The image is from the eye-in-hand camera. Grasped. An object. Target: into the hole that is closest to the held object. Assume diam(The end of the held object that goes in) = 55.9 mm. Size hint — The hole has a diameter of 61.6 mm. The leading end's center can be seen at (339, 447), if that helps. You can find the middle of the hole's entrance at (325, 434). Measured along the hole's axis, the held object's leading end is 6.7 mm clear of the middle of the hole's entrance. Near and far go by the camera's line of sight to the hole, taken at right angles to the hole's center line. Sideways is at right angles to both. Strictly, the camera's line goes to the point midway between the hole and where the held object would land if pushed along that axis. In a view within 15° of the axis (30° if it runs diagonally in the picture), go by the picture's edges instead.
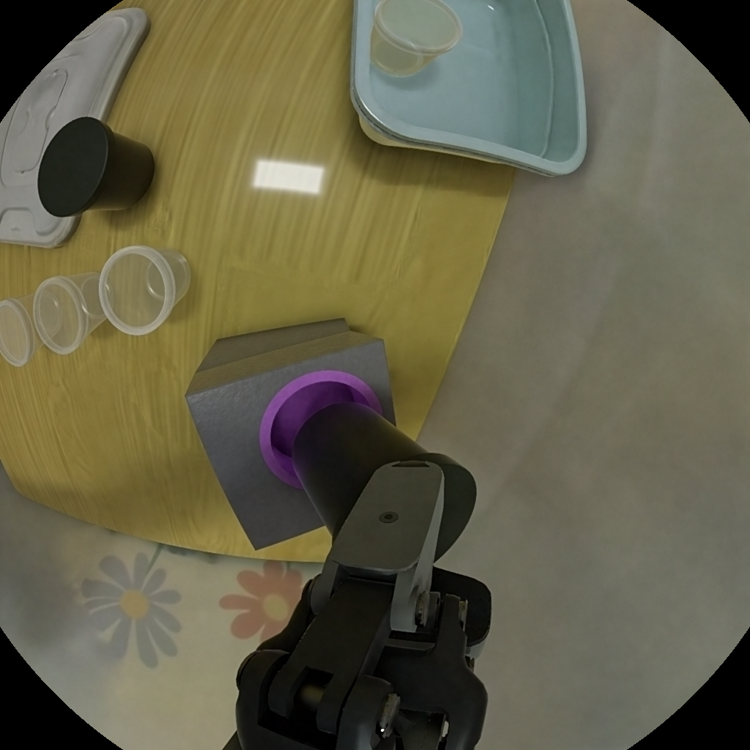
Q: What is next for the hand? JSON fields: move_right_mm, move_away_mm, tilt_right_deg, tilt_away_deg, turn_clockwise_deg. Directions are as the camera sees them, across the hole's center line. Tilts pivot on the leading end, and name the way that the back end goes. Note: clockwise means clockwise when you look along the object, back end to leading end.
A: {"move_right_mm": -1.7, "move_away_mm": -7.9, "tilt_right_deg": 0, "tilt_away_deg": -5, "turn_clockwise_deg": 0}
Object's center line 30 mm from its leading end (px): (364, 476)
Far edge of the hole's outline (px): (353, 468)
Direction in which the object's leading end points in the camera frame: [-0.49, -0.28, 0.83]
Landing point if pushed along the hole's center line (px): (335, 442)
